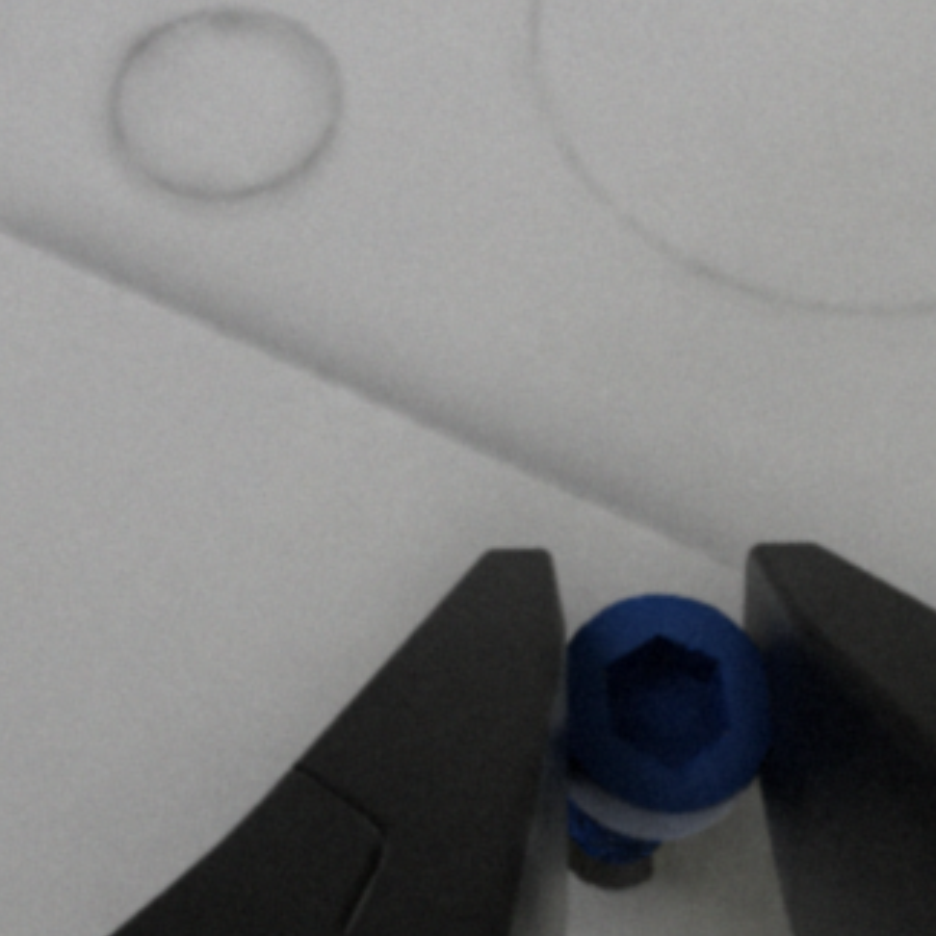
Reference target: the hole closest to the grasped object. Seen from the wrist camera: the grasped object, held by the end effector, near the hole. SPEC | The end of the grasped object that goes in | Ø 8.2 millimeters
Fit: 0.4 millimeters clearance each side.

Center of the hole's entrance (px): (612, 823)
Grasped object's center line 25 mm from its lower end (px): (660, 711)
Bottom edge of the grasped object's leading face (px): (618, 864)
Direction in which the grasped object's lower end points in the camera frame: [0.00, 0.48, 0.87]

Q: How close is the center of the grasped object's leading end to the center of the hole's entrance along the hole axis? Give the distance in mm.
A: Can't tell exactly when looking along the axis: about 0 to 10 mm. A look from the side would settle it.
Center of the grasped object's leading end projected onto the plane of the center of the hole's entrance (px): (611, 813)
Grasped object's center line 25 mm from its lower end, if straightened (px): (653, 704)

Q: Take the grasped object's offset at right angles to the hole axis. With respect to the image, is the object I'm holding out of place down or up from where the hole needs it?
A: up

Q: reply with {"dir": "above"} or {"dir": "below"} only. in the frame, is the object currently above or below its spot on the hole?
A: {"dir": "above"}

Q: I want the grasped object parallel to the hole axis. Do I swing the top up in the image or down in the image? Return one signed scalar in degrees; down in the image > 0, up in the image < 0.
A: -1
